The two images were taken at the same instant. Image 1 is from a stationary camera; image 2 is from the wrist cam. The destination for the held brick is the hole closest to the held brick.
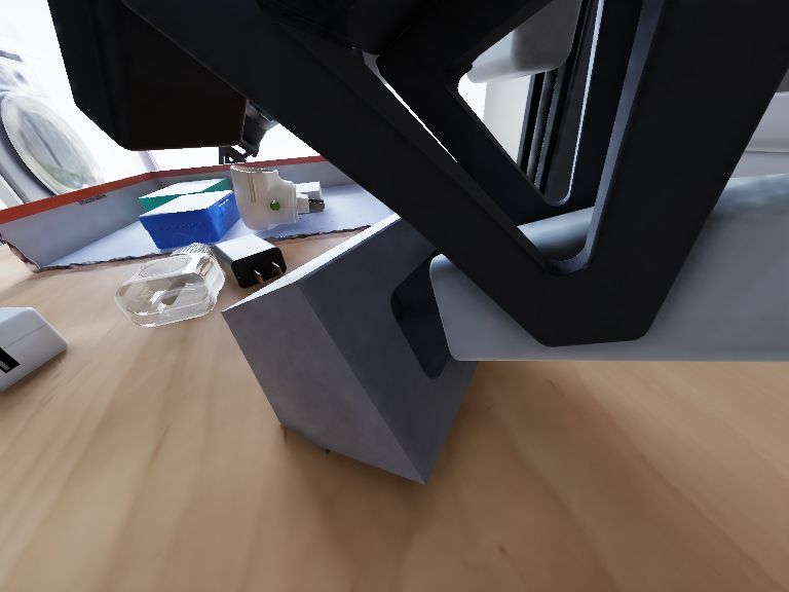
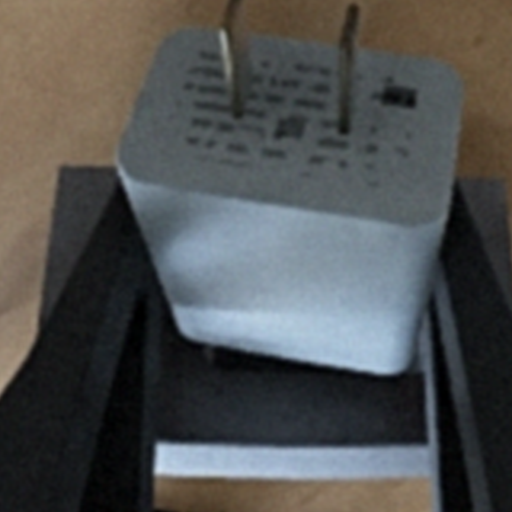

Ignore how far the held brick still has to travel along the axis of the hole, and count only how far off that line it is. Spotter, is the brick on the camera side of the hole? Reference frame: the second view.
Yes
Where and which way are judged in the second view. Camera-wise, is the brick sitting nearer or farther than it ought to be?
nearer
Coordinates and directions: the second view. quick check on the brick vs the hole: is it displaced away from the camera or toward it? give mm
toward the camera, 1 mm
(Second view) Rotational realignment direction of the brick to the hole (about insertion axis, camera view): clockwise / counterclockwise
counterclockwise
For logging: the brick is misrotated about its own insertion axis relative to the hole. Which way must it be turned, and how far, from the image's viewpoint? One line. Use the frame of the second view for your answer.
counterclockwise 11 degrees
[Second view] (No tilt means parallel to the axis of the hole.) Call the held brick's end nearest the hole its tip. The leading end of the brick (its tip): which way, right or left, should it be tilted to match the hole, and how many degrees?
Left, 6°
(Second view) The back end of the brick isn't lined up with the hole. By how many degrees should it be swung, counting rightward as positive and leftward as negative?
+6°
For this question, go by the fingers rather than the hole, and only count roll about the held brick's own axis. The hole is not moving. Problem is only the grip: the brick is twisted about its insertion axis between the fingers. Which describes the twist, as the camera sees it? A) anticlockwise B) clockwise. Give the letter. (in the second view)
B
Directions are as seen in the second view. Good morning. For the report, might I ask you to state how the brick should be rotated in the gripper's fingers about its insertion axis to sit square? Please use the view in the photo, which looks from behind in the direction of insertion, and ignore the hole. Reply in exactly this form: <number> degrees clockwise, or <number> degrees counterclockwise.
11 degrees counterclockwise
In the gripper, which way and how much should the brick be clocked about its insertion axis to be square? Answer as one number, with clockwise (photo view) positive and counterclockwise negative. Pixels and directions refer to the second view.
-11°
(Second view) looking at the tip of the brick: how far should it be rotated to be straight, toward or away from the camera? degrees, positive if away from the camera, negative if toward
+4°
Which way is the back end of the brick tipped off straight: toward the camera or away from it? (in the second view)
The back end is tipped away from the camera.
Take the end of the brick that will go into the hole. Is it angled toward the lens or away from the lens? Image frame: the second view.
Toward the lens
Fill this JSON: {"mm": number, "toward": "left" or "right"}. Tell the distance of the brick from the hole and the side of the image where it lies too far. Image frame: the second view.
{"mm": 3, "toward": "left"}
